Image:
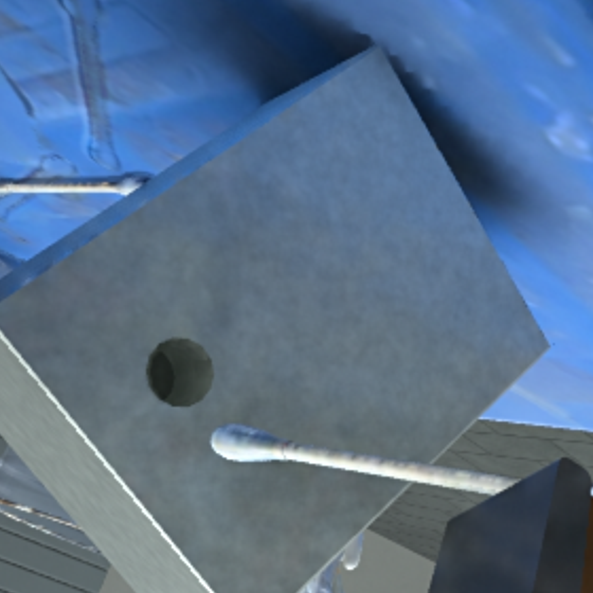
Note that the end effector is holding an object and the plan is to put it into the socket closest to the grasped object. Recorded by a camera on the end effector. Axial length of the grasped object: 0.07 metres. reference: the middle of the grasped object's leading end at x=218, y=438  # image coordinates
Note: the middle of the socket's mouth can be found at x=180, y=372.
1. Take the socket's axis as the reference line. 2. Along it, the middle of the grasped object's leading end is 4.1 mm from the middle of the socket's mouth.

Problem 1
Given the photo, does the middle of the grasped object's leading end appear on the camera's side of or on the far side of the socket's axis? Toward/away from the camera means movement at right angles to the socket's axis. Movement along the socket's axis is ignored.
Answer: Far side
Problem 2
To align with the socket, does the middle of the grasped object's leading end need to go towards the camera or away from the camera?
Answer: Towards
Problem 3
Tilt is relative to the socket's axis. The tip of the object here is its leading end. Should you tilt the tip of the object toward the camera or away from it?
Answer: away
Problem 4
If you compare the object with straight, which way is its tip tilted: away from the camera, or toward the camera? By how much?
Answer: Toward the camera, 9 degrees
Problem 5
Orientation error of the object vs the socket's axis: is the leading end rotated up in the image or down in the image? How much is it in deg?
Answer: Up, 6 deg
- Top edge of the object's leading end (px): x=218, y=423
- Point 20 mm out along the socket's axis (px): x=248, y=364
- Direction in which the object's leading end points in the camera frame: [-0.74, -0.12, 0.66]
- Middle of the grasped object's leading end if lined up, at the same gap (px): x=193, y=370
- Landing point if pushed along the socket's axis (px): x=205, y=438
